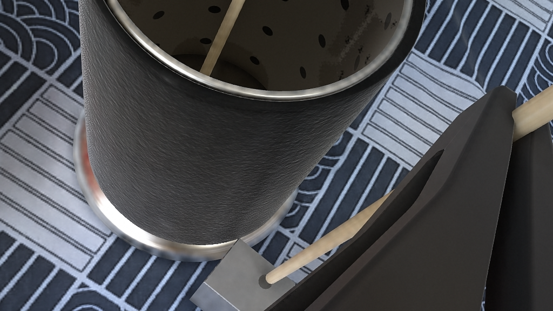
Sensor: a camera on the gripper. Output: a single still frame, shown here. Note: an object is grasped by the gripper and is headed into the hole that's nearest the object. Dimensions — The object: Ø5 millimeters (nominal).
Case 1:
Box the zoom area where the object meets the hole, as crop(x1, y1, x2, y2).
crop(220, 210, 320, 310)
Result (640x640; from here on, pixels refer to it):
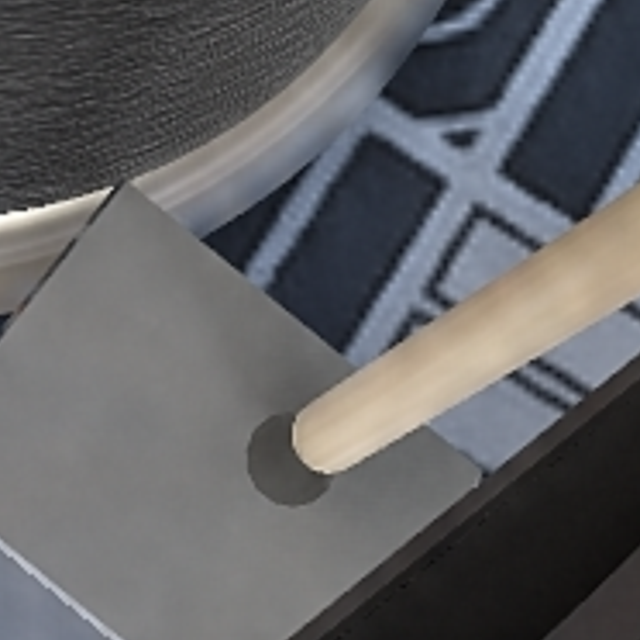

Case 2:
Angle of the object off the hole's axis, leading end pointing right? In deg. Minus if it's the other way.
0

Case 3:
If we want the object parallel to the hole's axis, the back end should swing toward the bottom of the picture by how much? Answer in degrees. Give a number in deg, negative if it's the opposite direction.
-2

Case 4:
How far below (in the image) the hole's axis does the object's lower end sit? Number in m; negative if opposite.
-0.0011

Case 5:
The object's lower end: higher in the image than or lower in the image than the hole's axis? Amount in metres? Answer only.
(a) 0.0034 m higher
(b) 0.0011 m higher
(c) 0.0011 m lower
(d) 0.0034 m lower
b
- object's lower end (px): (325, 437)
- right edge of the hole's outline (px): (337, 461)
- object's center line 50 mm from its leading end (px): (534, 305)
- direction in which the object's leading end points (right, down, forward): [-0.24, 0.33, 0.91]
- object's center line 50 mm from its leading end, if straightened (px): (539, 276)
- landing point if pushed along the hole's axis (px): (316, 444)
